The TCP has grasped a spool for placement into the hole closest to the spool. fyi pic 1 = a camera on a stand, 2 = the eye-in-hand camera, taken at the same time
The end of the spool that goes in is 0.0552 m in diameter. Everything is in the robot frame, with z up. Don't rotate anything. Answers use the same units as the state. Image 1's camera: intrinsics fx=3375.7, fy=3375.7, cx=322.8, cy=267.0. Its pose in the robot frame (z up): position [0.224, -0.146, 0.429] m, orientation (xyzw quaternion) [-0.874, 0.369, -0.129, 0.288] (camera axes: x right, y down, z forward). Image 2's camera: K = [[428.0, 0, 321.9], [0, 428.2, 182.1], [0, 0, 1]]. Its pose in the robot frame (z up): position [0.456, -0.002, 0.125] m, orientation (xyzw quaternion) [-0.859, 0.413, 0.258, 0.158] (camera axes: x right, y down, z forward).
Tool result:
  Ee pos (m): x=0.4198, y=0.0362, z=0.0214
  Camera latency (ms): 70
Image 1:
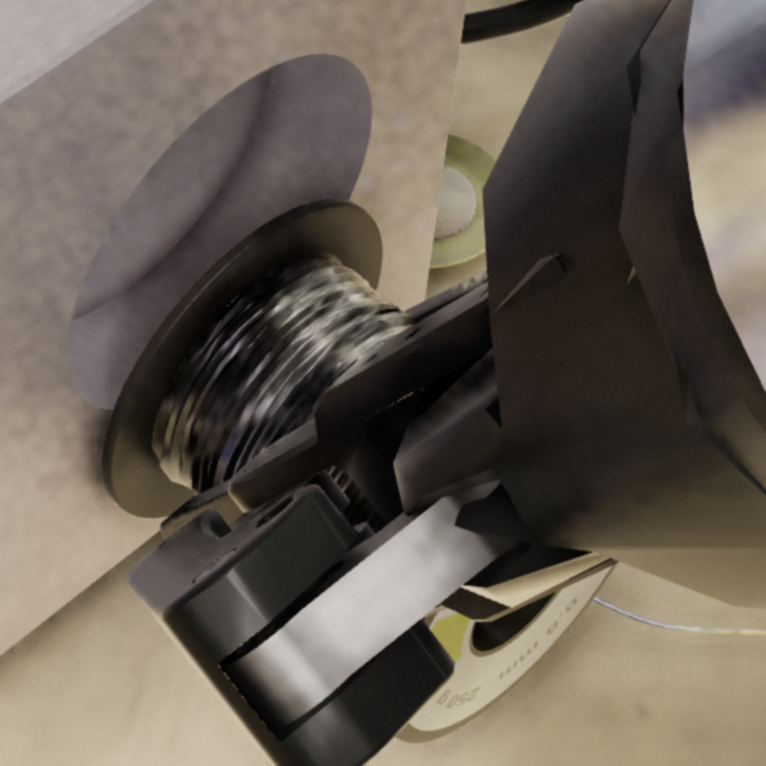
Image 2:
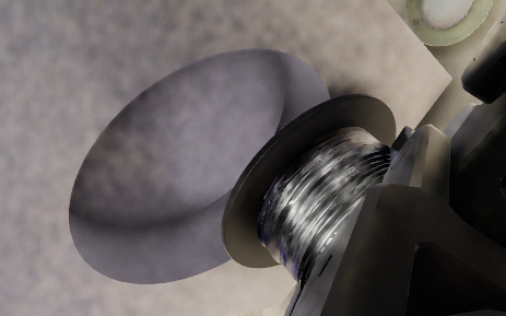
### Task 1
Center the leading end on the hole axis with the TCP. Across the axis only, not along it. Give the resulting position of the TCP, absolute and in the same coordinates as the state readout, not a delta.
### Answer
x=0.4182, y=0.0362, z=0.0503

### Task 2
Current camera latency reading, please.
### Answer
70 ms
